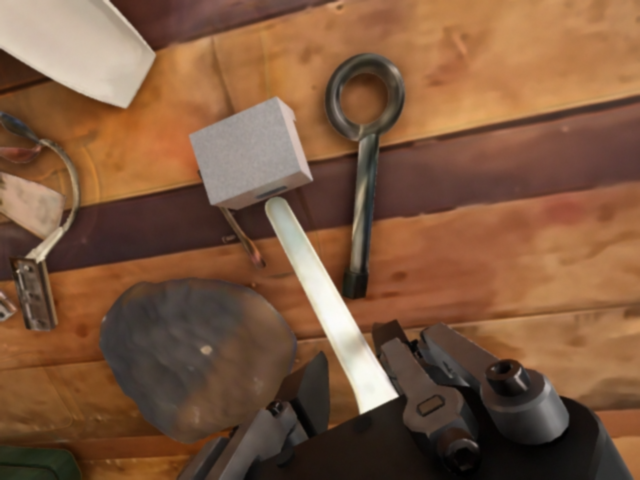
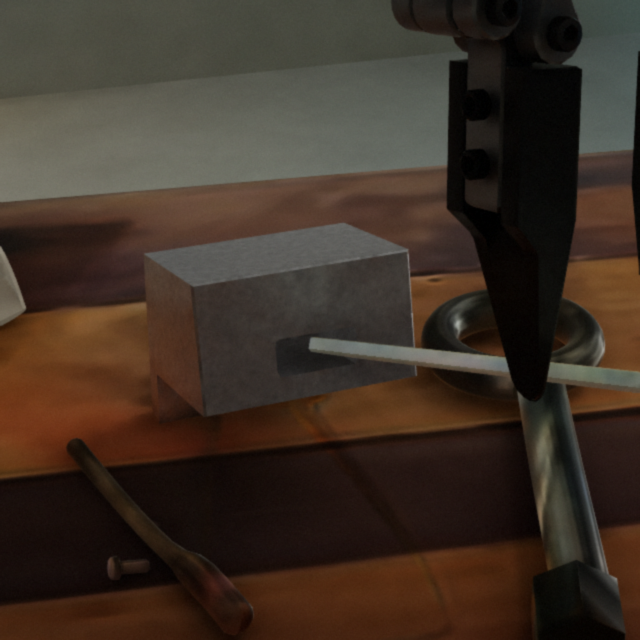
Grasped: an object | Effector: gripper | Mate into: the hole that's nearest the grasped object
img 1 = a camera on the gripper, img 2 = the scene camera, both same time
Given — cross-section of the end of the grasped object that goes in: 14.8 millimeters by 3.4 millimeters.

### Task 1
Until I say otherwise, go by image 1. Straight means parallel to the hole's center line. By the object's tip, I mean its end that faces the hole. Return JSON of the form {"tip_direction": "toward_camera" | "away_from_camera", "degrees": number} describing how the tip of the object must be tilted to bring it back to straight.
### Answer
{"tip_direction": "toward_camera", "degrees": 10}
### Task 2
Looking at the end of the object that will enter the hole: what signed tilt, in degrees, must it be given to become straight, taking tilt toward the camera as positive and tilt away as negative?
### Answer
10°
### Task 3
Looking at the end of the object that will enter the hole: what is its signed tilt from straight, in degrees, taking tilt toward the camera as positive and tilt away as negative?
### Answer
-10°
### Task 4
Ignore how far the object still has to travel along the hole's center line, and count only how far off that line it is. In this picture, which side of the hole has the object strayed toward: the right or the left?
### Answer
It has strayed toward the left.
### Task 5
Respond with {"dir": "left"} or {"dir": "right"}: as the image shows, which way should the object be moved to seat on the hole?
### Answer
{"dir": "right"}
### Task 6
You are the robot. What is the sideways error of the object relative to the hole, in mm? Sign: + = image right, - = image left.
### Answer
-0.6 mm
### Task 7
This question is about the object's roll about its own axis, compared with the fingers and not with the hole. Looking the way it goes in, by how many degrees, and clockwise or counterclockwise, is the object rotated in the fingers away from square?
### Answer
It's rotated 16° clockwise away from square.
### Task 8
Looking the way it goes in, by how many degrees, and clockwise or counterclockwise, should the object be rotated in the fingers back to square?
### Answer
It should be rotated 16° counterclockwise back to square.
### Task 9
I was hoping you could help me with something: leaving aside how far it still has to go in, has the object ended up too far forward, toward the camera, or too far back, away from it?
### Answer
forward
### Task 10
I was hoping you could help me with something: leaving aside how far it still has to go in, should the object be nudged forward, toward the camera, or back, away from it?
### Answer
back
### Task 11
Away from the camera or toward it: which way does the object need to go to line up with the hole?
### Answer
away
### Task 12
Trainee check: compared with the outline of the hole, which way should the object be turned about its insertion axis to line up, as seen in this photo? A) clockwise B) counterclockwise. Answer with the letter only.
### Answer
B
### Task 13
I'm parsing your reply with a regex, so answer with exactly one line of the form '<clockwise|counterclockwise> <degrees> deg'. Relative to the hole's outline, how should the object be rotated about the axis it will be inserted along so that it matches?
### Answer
counterclockwise 19 deg
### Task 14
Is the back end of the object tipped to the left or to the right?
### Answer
right
